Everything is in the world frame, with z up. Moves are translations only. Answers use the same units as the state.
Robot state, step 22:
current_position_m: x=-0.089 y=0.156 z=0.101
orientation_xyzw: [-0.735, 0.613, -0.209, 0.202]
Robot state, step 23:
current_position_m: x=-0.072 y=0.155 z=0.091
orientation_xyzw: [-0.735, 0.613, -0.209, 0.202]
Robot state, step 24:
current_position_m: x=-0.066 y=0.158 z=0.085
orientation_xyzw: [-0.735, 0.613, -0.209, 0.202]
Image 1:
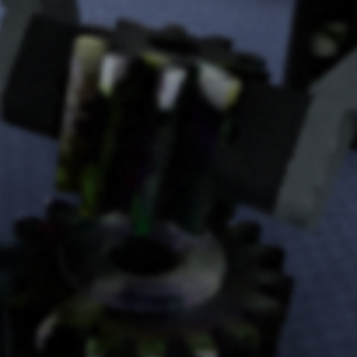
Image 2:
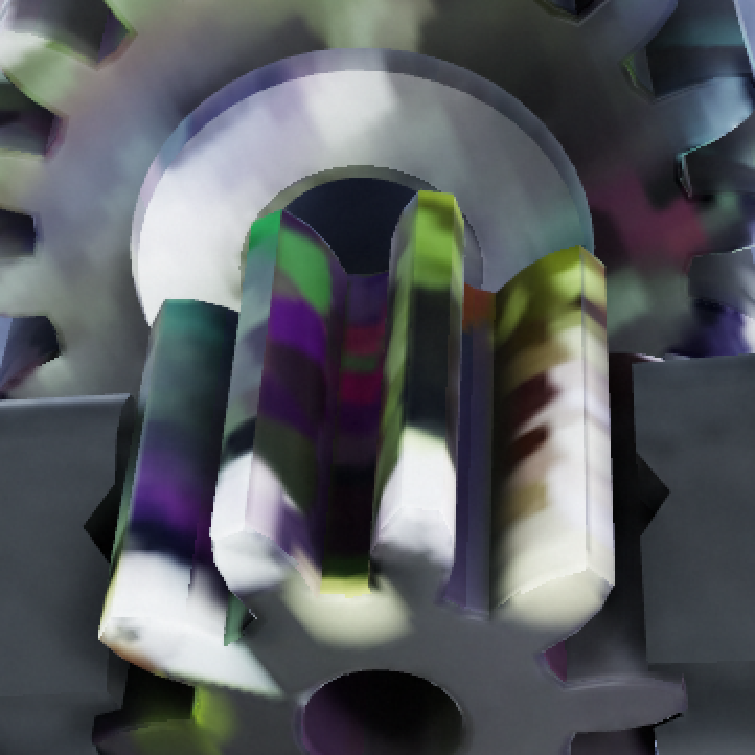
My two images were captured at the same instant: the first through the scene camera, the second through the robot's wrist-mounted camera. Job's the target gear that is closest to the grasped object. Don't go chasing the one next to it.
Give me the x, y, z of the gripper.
x=-0.066 y=0.158 z=0.085
